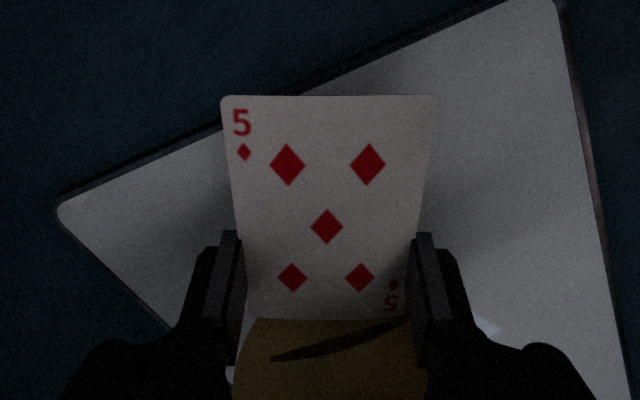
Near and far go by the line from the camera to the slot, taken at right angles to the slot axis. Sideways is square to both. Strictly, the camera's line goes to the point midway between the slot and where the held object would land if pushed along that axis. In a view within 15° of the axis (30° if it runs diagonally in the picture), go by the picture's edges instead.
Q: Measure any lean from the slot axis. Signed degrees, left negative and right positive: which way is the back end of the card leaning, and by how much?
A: +23°
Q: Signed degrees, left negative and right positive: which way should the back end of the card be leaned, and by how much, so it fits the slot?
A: -23°
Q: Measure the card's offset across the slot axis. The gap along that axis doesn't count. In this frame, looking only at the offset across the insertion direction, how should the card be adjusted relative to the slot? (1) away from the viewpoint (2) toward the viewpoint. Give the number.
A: 2
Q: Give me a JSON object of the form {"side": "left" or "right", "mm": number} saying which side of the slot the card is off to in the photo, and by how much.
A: {"side": "right", "mm": 1}
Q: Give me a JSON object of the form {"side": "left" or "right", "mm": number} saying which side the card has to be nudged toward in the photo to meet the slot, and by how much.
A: {"side": "left", "mm": 1}
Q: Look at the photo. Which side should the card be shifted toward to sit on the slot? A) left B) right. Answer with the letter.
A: A
